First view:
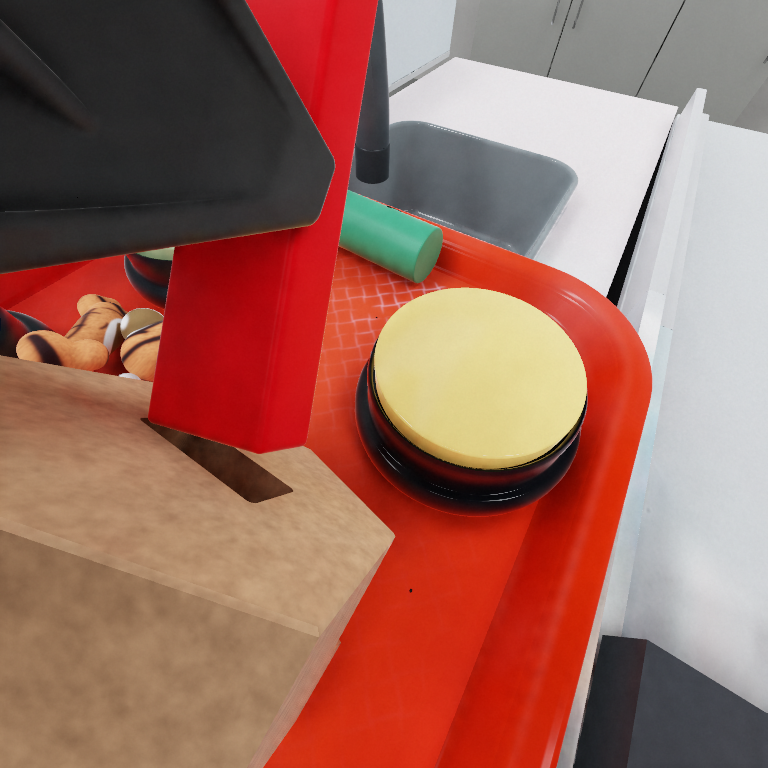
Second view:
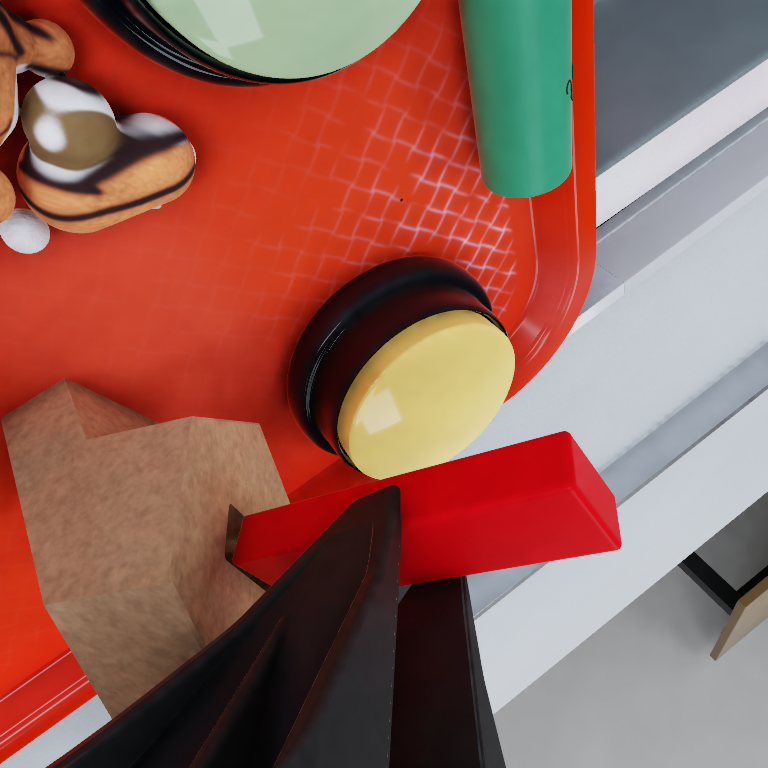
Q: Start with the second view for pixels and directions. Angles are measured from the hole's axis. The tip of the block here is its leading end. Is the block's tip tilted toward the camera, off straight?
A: No.
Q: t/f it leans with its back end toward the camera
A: true
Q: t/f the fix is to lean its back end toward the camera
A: false
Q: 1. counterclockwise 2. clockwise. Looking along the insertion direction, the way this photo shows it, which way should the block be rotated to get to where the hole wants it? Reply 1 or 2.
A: 1
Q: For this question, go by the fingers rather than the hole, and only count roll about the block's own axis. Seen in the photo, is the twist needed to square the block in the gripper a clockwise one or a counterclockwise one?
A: It's a clockwise twist.
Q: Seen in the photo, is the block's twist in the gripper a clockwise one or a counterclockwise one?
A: It's a counterclockwise twist.
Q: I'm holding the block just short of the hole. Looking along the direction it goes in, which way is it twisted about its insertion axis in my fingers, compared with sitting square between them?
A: Counterclockwise
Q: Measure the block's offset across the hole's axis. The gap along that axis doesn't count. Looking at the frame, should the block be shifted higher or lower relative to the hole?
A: Higher
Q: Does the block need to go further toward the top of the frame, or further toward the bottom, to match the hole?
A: Further toward the top
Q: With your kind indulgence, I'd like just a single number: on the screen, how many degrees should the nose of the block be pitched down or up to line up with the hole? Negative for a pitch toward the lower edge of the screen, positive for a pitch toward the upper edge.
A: +2°
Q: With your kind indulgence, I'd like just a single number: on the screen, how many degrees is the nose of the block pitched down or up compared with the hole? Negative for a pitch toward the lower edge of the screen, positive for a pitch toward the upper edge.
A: -2°
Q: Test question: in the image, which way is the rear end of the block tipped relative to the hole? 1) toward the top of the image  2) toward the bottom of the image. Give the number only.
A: 1
